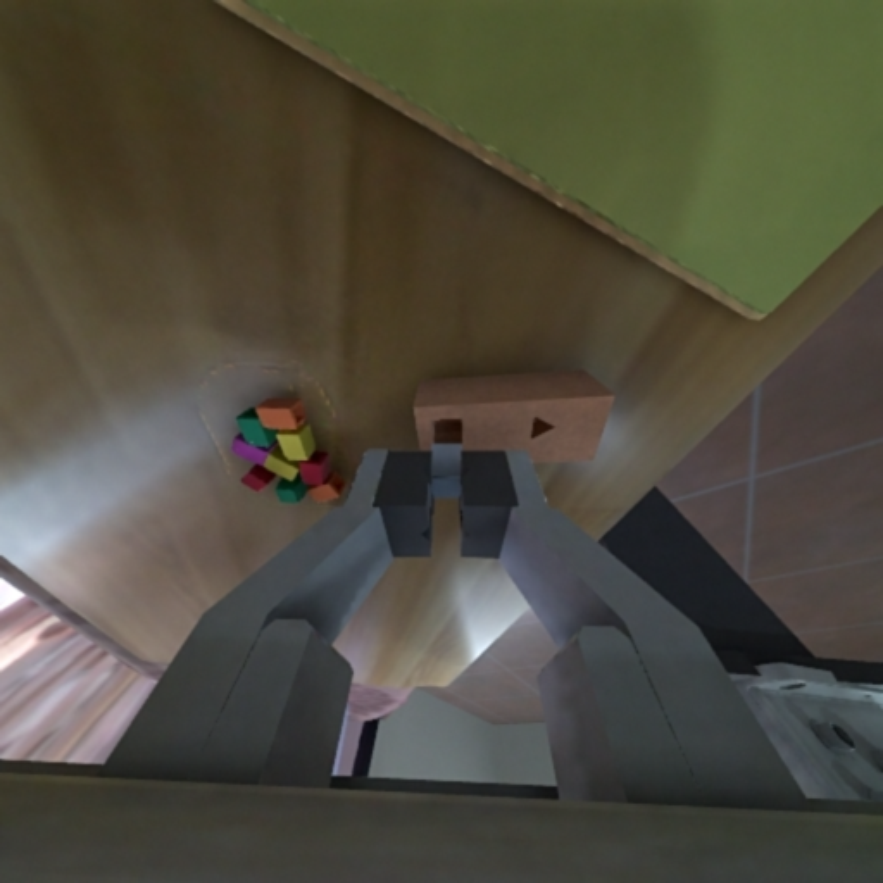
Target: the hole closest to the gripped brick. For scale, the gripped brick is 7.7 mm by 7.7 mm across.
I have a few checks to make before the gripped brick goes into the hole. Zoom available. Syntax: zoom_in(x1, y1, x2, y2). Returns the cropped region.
zoom_in(350, 370, 530, 550)
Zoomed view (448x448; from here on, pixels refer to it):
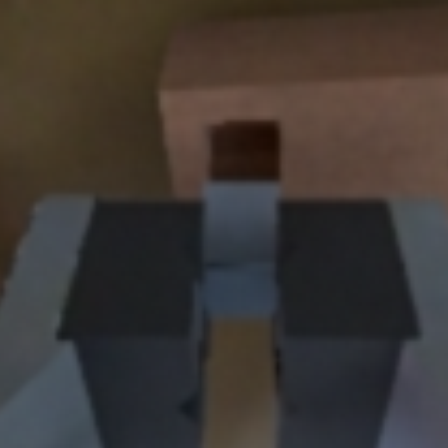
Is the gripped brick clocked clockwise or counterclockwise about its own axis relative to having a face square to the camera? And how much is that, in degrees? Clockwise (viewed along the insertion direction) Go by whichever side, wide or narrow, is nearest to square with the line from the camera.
counterclockwise, 2 deg
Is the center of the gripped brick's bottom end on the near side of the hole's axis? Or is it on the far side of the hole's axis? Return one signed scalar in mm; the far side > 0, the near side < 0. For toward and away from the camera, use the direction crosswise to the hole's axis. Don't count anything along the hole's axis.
2.5
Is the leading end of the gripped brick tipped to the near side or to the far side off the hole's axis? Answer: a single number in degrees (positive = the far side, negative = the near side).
-5
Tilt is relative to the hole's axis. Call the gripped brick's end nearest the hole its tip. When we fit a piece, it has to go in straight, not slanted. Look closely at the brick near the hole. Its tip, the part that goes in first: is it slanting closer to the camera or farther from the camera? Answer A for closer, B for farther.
A
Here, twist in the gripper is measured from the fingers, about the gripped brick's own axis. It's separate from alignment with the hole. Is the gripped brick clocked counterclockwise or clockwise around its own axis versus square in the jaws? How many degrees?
counterclockwise, 1 deg
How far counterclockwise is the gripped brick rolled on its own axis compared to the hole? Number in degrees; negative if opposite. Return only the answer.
-3
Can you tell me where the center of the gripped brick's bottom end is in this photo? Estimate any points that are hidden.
(241, 210)
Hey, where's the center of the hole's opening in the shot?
(242, 154)
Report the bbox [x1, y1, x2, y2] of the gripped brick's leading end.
[203, 181, 279, 236]
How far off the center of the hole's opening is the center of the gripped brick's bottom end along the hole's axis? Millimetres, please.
6.9 mm
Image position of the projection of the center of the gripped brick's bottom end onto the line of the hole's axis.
(241, 190)
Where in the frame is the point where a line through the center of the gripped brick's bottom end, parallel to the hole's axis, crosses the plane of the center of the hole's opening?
(242, 172)
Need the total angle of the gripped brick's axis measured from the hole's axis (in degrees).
5 deg
